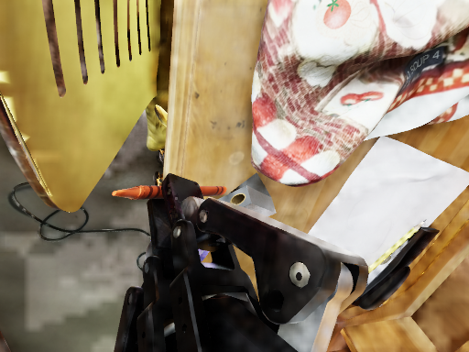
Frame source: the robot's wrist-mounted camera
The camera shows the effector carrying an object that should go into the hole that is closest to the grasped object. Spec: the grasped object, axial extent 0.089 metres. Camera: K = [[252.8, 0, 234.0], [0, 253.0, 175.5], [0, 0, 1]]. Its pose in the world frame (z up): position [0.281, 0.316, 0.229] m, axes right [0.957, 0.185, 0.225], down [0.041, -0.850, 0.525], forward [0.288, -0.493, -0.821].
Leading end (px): (221, 190)
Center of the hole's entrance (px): (237, 199)
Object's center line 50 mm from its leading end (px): (173, 192)
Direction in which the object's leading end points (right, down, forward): [0.55, 0.04, 0.83]
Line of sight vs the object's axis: 36°
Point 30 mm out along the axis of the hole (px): (215, 190)
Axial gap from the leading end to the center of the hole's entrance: 15.1 mm
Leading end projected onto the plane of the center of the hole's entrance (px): (232, 195)
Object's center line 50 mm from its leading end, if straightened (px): (175, 172)
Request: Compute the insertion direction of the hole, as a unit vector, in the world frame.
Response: [0.76, -0.53, -0.39]
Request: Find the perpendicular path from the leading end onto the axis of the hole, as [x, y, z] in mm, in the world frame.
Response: [3.5, 0.4, 6.3]
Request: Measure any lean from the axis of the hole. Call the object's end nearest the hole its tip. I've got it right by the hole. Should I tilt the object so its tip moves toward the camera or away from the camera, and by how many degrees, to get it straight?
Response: Tip toward the camera, 4°
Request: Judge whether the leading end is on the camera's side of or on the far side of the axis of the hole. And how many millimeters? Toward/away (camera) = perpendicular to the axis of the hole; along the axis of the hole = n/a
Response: Far side, 7.0 mm
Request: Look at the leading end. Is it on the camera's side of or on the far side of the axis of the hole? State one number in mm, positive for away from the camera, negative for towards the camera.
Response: +7.0
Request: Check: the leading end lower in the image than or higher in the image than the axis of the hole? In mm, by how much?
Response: Higher, 1.5 mm
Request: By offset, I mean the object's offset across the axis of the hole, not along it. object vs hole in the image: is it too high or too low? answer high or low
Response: high
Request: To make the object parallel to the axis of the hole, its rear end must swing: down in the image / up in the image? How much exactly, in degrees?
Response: Up, 13°
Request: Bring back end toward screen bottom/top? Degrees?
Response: Toward screen top, 13°
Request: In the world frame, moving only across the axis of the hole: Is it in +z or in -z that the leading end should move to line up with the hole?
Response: +z
